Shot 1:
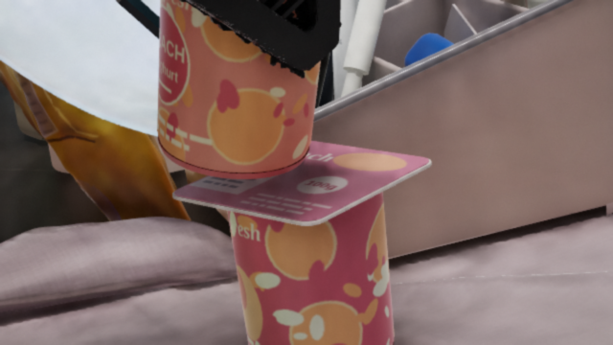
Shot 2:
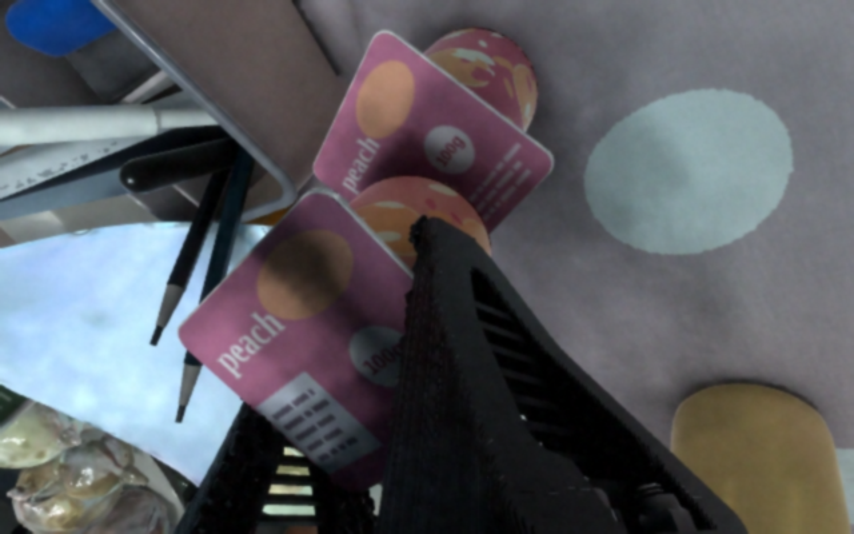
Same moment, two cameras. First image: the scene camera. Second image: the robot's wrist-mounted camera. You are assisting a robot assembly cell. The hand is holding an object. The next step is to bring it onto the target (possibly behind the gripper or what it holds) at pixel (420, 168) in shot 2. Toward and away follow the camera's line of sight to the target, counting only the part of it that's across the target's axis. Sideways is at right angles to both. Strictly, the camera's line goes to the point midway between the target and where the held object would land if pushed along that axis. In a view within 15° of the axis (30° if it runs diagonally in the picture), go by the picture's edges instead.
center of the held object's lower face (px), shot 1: (233, 146)
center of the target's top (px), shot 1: (302, 175)
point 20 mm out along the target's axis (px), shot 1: (295, 116)
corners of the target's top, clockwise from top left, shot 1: (164, 193), (294, 136), (438, 158), (311, 223)
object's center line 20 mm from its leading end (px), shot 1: (237, 88)
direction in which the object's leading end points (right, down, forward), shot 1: [-0.09, 0.90, 0.43]
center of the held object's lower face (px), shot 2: (418, 243)
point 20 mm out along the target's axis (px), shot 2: (394, 202)
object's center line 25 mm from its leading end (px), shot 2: (394, 281)
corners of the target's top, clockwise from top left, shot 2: (379, 20), (562, 163), (449, 275), (307, 172)
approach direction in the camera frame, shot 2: [0.36, -0.63, 0.69]
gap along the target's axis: 12 mm
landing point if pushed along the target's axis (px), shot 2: (432, 222)
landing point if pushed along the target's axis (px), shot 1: (238, 183)
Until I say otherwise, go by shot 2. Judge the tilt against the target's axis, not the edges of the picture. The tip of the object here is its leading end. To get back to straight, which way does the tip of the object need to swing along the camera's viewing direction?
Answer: Toward the camera
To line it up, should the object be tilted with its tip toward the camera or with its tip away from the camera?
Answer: Tilt it 14° with its tip toward the camera.
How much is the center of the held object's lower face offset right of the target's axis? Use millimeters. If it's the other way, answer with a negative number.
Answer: 13
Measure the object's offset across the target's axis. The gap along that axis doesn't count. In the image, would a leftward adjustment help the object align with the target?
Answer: Yes
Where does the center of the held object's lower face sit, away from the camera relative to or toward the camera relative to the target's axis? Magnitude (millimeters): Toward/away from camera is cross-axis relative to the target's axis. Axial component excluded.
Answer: 16 mm away
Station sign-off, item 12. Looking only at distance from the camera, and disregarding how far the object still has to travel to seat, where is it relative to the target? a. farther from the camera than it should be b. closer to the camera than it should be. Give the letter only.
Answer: a
